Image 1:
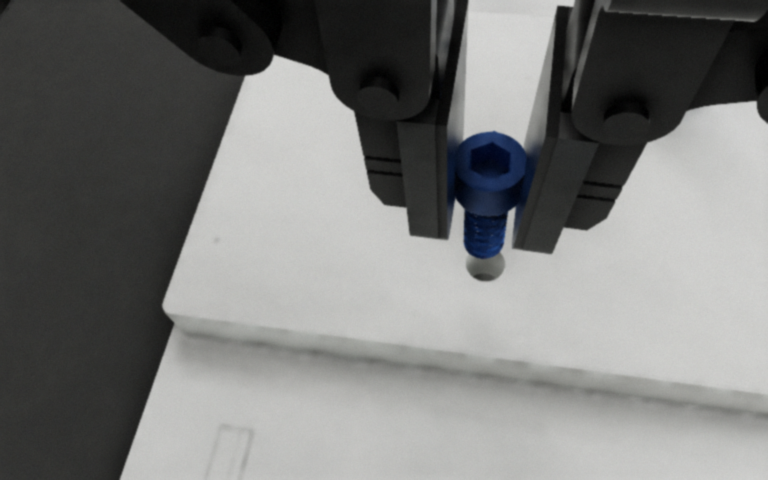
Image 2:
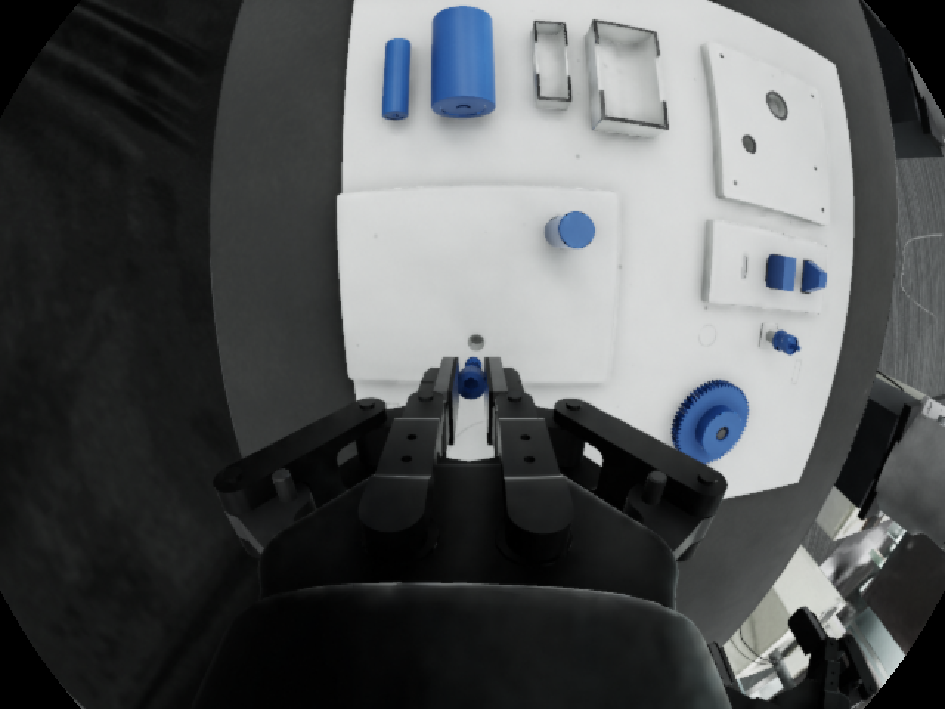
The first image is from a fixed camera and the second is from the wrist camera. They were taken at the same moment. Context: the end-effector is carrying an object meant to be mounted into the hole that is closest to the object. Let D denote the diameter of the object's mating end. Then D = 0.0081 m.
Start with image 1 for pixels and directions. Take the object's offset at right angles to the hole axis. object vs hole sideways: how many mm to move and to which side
0.7 mm, right
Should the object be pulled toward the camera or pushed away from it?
pushed
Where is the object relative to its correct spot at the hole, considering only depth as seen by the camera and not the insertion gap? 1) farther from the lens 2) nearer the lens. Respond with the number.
2
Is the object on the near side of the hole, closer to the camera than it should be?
Yes
